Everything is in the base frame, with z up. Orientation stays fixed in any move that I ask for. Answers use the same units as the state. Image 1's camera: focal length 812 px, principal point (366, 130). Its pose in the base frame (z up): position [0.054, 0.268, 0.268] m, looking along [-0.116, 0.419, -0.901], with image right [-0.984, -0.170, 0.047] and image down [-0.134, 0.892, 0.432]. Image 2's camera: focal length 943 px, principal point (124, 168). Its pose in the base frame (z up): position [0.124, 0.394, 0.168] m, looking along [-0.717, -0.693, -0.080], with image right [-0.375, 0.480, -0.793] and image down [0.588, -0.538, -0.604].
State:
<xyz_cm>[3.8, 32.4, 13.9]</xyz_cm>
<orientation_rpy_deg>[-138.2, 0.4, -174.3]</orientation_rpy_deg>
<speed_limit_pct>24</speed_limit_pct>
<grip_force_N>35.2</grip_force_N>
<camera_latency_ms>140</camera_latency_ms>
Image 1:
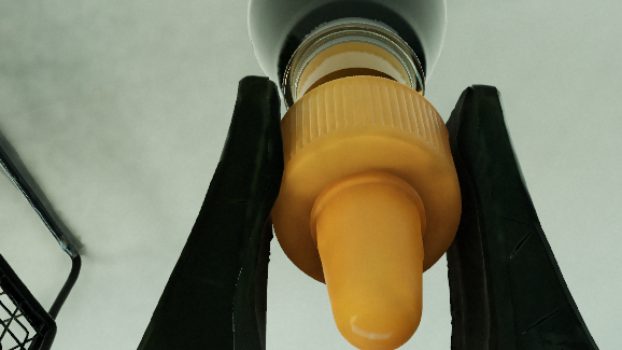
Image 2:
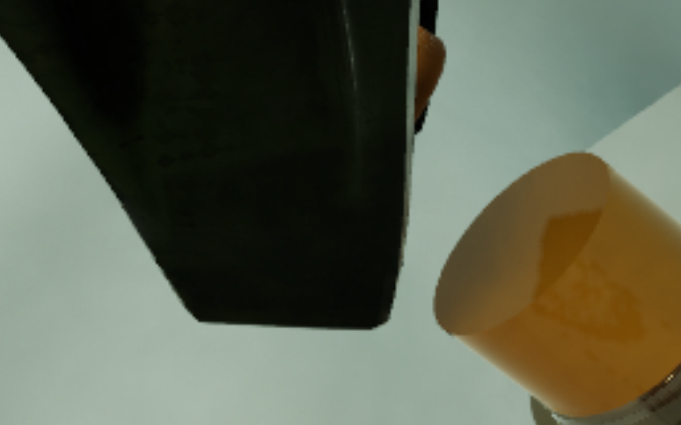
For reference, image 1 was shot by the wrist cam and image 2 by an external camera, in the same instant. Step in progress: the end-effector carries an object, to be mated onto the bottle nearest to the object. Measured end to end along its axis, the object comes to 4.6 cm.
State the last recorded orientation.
[-138.2, 0.4, -174.3]

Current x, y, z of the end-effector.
[3.8, 32.4, 13.9]
